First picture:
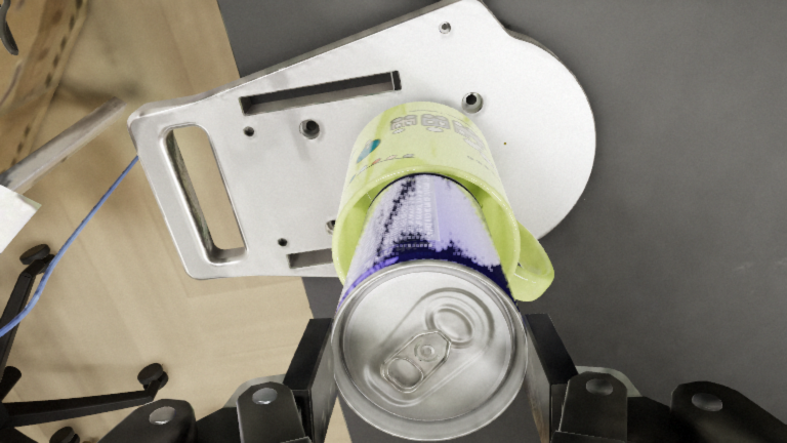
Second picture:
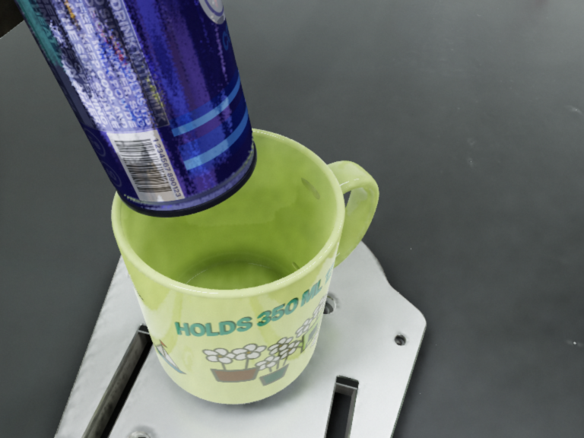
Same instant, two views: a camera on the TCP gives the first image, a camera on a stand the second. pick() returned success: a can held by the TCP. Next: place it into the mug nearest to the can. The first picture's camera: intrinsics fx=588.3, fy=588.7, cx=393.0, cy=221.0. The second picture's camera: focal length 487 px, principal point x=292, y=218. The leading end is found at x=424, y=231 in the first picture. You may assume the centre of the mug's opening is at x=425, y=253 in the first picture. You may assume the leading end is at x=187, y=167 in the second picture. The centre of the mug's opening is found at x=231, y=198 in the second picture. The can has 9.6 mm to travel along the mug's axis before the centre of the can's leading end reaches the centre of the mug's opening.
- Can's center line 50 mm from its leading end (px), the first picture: x=425, y=276
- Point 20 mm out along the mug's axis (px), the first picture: x=427, y=277
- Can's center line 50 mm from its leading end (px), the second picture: x=138, y=35
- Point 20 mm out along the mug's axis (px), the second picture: x=229, y=157
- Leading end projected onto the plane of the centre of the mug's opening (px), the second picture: x=190, y=185
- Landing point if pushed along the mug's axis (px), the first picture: x=423, y=220

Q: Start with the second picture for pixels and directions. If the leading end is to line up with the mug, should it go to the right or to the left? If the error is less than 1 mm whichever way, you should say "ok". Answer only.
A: Right

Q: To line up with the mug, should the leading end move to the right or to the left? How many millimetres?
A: Right, 14.7 mm

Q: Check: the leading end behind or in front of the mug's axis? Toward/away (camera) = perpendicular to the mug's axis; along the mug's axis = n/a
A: Behind

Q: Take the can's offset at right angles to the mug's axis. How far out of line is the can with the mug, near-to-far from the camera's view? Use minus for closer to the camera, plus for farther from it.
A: +8.3 mm

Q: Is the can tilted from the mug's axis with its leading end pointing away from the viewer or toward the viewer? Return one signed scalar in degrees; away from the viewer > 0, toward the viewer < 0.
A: -5

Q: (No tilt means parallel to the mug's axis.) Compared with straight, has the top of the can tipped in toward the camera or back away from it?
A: It has tipped 5 degrees back away from the camera.

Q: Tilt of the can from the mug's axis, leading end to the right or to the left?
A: Right

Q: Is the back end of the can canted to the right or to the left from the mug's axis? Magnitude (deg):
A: Left, 10°
